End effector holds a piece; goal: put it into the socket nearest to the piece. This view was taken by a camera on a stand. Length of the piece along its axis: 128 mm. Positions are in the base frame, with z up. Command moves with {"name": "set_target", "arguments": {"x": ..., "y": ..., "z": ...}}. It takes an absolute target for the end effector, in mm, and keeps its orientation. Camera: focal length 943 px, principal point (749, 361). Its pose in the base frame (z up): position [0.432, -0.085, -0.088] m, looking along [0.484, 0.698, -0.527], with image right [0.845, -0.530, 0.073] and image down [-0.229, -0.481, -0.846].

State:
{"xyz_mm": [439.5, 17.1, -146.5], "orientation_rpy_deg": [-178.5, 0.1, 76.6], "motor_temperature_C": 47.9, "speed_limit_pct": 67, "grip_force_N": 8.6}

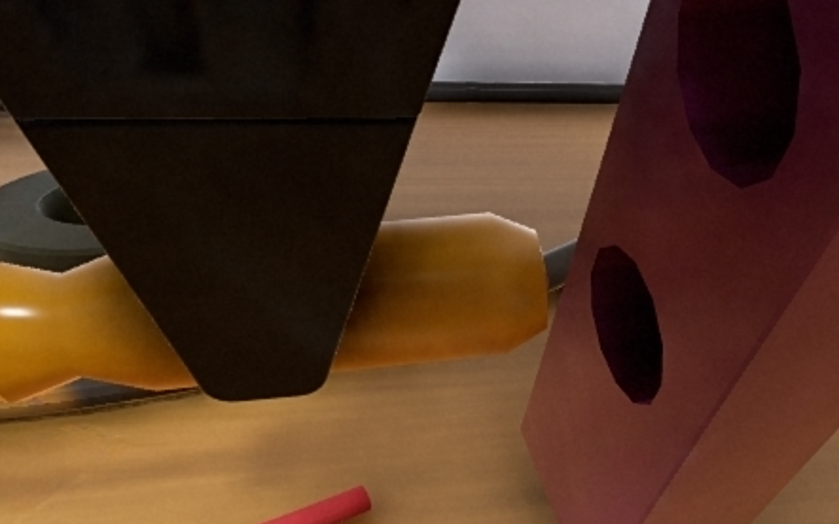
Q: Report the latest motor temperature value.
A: 47.9 C
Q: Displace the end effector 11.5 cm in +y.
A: {"name": "set_target", "arguments": {"x": 439.5, "y": 132.1, "z": -146.5}}
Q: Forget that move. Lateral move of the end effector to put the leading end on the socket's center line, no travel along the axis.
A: {"name": "set_target", "arguments": {"x": 439.5, "y": 6.0, "z": -148.3}}
